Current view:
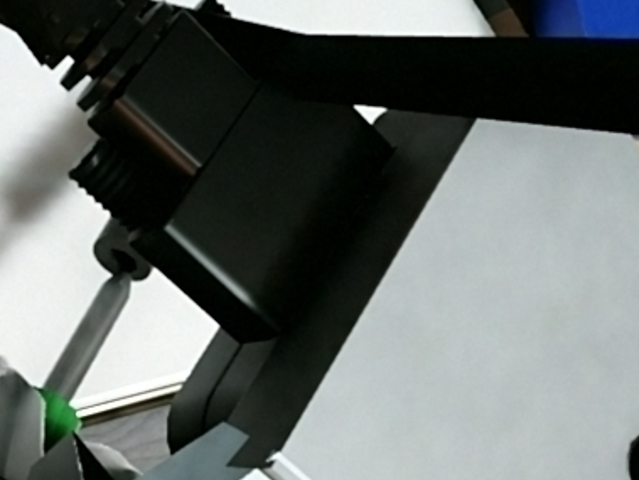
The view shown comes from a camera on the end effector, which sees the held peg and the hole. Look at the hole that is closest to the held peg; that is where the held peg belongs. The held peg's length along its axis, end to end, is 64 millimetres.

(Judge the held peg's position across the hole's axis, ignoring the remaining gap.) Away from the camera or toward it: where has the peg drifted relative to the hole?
Away from it
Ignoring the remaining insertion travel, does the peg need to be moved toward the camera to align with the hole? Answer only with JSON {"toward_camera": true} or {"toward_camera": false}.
{"toward_camera": true}
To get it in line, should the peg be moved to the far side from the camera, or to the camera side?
To the camera side, 1.8 mm.
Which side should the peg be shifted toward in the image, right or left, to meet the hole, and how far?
Left, 2.5 mm
